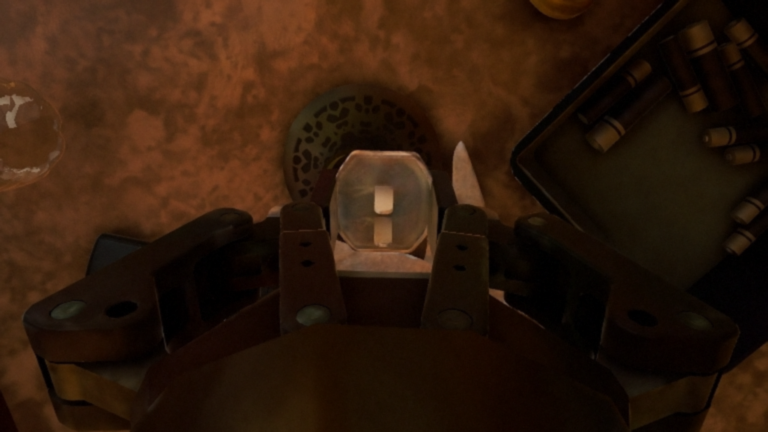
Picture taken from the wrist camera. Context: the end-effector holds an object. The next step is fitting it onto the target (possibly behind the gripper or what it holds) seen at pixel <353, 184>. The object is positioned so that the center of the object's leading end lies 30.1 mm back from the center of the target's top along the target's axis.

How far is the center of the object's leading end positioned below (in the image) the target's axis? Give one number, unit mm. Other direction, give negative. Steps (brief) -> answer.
Leading end at [383, 201], target at [353, 184]
Gap along the axis ≈ 30.1 mm
Pushed straight on, it lands at [384, 189]
Its miss has a component of 5.3 px toward the bottom of the picture
Scale that way ≈ 2.35 px/mm
Offset = 5.3 / 2.35 = 2.3 mm
=> +2.3
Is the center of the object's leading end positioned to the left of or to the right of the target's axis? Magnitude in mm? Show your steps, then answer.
Leading end at [383, 201], target at [353, 184]
Gap along the axis ≈ 30.1 mm
Pushed straight on, it lands at [384, 189]
Its miss has a component of 30.6 px to the right
Scale that way ≈ 2.37 px/mm
Offset = 30.6 / 2.37 = 12.9 mm
=> 12.9 mm right
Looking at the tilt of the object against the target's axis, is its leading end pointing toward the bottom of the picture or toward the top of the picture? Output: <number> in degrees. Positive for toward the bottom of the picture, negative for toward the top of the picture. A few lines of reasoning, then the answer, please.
Leading end at [383, 201]
10 mm back along its center line: [383, 215]
If it were straight, that would be at [383, 206]
The difference has a component of 9.3 px toward the bottom of the picture
At about 2.87 px/mm, that's 9.3 / 2.87 = 3.2 mm
Its rear end leans asin(3.2 / 10) = 19° that way, so its leading end points toward the top of the picture
=> -19
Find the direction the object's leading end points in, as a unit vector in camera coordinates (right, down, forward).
[0.01, -0.50, 0.86]
